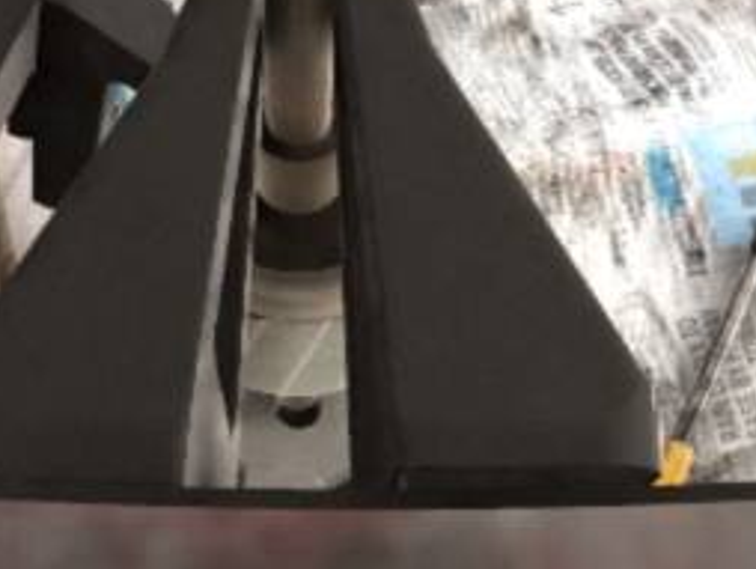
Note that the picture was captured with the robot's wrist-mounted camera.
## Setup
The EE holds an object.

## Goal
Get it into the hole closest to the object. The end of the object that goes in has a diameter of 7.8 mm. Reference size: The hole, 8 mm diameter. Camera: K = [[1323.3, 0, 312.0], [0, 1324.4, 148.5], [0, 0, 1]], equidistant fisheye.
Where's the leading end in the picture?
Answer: x=297, y=390
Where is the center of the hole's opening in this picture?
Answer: x=298, y=408
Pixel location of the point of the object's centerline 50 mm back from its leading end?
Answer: x=297, y=237
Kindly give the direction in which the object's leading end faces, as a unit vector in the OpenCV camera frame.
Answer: [-0.01, 0.60, 0.80]
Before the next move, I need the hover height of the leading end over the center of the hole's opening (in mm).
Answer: 3.1 mm
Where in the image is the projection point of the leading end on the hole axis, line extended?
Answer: x=299, y=400
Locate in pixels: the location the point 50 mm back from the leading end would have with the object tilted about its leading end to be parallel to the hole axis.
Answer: x=307, y=231
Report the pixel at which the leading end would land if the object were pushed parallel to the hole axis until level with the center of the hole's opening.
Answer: x=296, y=398
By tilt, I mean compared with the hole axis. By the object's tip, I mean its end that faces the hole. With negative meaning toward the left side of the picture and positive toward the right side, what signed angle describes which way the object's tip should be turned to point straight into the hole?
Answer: -2°
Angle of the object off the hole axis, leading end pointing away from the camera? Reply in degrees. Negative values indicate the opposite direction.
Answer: 1
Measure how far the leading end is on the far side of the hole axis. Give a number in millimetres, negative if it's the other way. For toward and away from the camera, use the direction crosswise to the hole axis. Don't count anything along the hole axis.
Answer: 1.9
